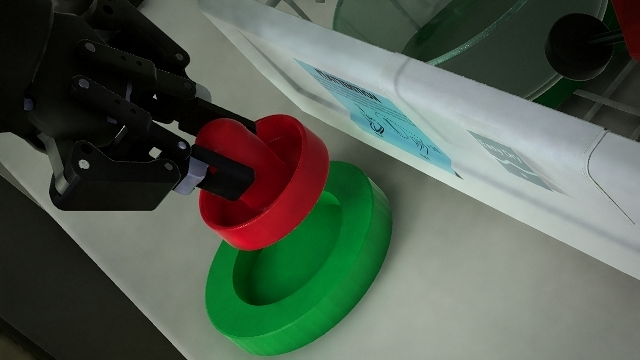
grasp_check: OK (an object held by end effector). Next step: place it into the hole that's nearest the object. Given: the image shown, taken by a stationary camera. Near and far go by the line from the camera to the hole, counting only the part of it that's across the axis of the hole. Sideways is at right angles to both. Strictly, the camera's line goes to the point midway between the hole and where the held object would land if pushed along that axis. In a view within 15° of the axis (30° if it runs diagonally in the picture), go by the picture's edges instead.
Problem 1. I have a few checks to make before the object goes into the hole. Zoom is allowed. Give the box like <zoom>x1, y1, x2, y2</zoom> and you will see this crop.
<zoom>120, 70, 410, 360</zoom>
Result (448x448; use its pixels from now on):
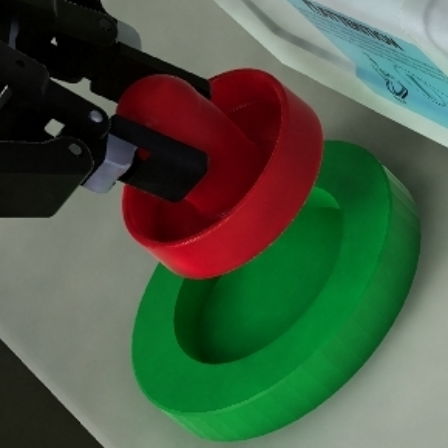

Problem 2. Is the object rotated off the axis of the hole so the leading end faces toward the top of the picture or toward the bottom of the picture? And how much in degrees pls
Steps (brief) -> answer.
Leading end at (239, 187)
50 mm back along its center line: (146, 108)
If it were straight, that would be at (146, 101)
The difference has a component of 5.8 px toward the bottom of the picture
At about 3.0 px/mm, that's 5.8 / 3.0 = 1.9 mm
Its rear end leans asin(1.9 / 50) = 2° that way, so its leading end points toward the top of the picture
So: up, 2°

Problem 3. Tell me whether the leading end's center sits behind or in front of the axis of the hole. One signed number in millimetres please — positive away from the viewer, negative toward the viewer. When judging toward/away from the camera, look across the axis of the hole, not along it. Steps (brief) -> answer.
Leading end at (239, 187), hole at (256, 272)
Gap along the axis ≈ 35.5 mm
Pushed straight in, it lands at (301, 245)
Its miss has a component of 14.4 px toward the viewer
Scale that way ≈ 1.56 px/mm
Offset = 14.4 / 1.56 = 9.2 mm
So: -9.2

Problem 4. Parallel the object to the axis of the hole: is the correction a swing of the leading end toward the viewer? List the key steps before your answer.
If it were straight, the object would be seen about 58° from end-on
It's seen about 55° from end-on
Its rear end leans 58 - 55 = 3° toward the viewer, so its leading end points away from the viewer
So: yes
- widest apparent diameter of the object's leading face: 215 px
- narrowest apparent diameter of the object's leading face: 124 px
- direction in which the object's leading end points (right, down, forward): [0.60, 0.53, 0.60]
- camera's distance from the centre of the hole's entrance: 74.1 cm
